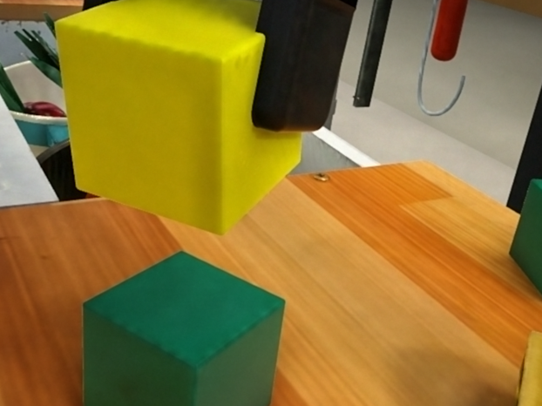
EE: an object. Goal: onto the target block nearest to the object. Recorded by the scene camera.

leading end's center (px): (194, 175)
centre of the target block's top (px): (187, 300)
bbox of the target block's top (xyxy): [79, 247, 288, 368]
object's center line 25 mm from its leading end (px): (190, 40)
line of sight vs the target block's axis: 55°
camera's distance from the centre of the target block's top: 14.0 cm
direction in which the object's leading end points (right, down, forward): [-0.06, 0.85, 0.53]
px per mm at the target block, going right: 5.0
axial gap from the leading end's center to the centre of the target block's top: 28 mm
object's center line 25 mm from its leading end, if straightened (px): (203, 37)
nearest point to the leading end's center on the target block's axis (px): (197, 171)
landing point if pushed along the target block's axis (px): (185, 305)
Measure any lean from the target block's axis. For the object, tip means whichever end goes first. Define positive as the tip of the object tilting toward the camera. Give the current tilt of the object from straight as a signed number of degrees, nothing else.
-5
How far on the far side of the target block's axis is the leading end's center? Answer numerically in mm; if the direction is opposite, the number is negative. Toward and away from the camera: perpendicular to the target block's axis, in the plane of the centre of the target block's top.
-2
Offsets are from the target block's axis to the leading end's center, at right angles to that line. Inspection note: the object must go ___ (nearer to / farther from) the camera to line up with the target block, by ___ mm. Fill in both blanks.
Farther from, 2 mm
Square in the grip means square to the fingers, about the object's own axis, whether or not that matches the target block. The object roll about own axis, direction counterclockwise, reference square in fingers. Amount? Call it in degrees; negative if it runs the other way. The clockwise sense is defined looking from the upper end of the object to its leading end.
+2
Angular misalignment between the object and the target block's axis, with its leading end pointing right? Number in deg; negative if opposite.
+5
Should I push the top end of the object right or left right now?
Right
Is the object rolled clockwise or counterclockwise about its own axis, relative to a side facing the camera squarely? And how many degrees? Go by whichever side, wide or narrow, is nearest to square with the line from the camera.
clockwise, 33°
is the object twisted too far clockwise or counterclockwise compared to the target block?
counterclockwise
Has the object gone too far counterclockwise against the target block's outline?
Yes
